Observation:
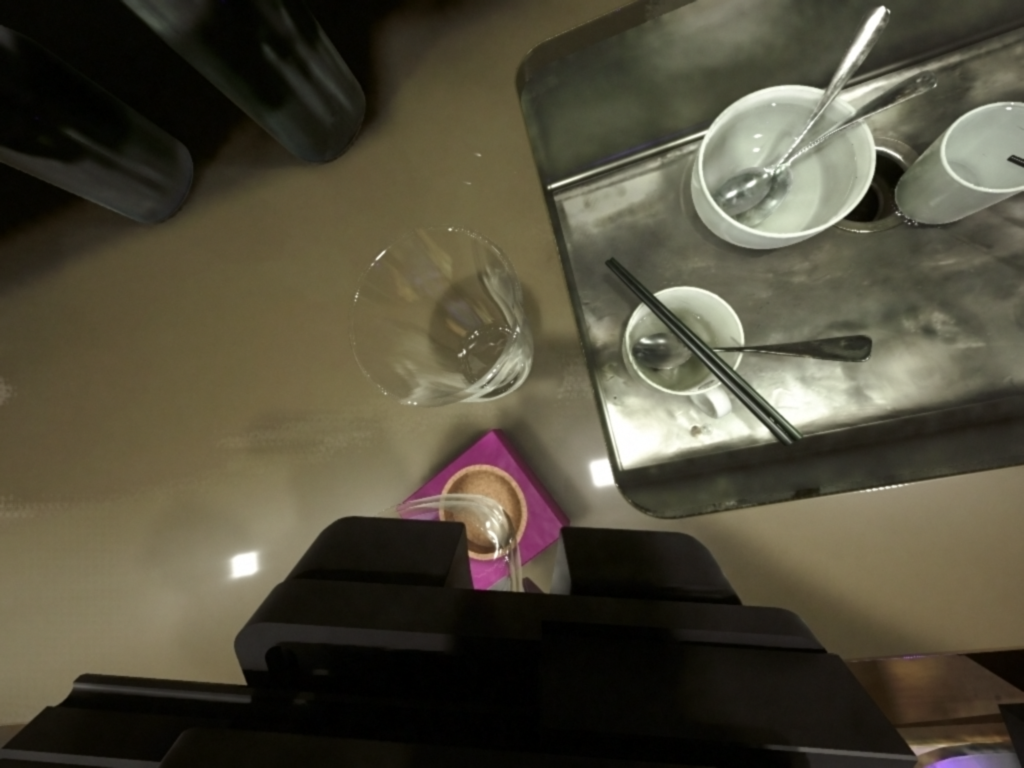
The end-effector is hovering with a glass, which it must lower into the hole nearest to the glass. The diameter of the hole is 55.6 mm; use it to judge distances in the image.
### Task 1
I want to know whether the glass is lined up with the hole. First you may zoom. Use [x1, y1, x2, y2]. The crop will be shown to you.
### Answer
[370, 420, 580, 630]
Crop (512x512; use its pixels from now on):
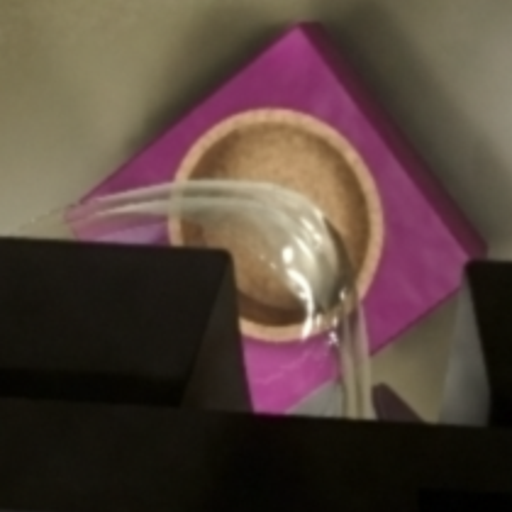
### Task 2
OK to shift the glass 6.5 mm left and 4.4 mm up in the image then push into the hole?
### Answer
No. Swing the glass's back end 3.3° left and 2.9° up in the image, pivoting on its leading end. Then make that move, and push it straight in.
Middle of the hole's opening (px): (272, 222)
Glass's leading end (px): (259, 274)
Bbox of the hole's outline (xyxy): [180, 122, 369, 326]
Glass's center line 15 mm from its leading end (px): (241, 298)
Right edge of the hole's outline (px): (370, 228)
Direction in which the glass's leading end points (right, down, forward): [0.16, 0.06, 0.98]
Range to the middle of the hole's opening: 25.4 cm
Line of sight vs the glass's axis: 24.7°
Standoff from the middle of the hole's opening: 30.8 mm
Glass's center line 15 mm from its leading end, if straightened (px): (238, 295)
